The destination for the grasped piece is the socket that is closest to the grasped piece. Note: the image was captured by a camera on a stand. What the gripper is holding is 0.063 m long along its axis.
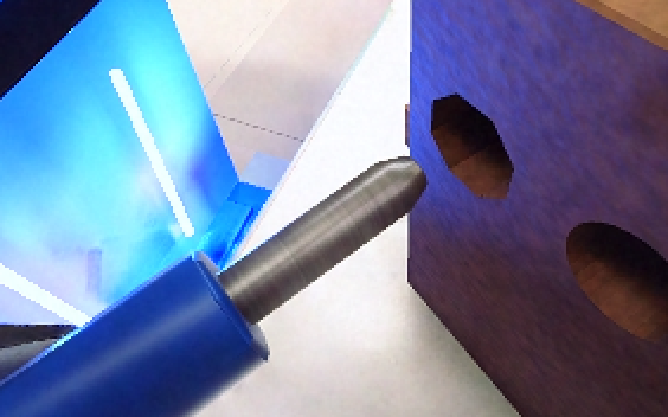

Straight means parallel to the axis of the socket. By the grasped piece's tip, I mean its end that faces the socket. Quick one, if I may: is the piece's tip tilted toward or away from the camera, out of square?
Toward

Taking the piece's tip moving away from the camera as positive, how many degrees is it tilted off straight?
-6°

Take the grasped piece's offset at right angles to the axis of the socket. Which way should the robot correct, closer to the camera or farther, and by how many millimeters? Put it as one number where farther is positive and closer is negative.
+5.2 mm

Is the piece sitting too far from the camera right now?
No

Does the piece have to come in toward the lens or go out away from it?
out

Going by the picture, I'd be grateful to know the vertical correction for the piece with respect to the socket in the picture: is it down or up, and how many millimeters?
Down, 1.2 mm

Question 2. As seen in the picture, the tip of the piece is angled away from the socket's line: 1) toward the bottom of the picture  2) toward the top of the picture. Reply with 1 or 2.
2

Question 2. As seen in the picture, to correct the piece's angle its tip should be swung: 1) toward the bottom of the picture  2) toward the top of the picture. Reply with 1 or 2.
1

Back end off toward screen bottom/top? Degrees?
Toward screen bottom, 4°
